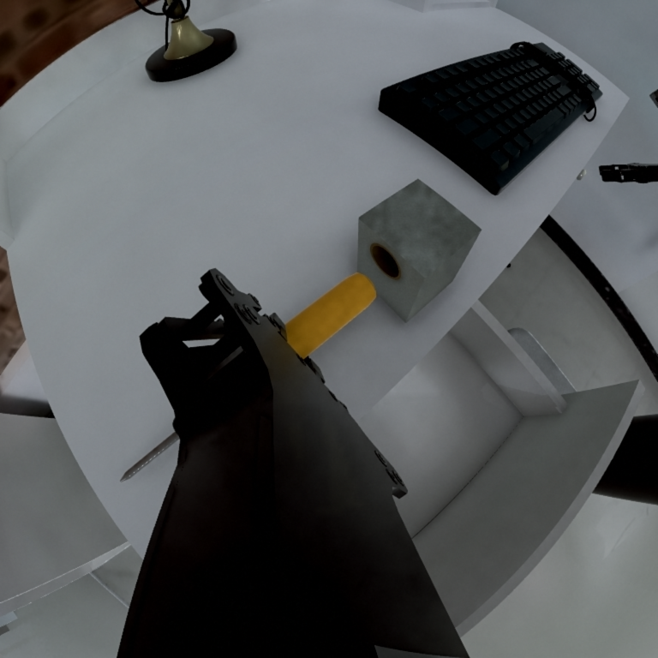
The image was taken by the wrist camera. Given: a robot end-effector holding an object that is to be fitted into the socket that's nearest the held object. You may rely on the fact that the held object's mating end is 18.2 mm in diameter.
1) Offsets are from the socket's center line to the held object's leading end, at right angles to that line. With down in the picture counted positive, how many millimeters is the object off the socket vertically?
3 mm
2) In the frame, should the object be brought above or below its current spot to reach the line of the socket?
Above
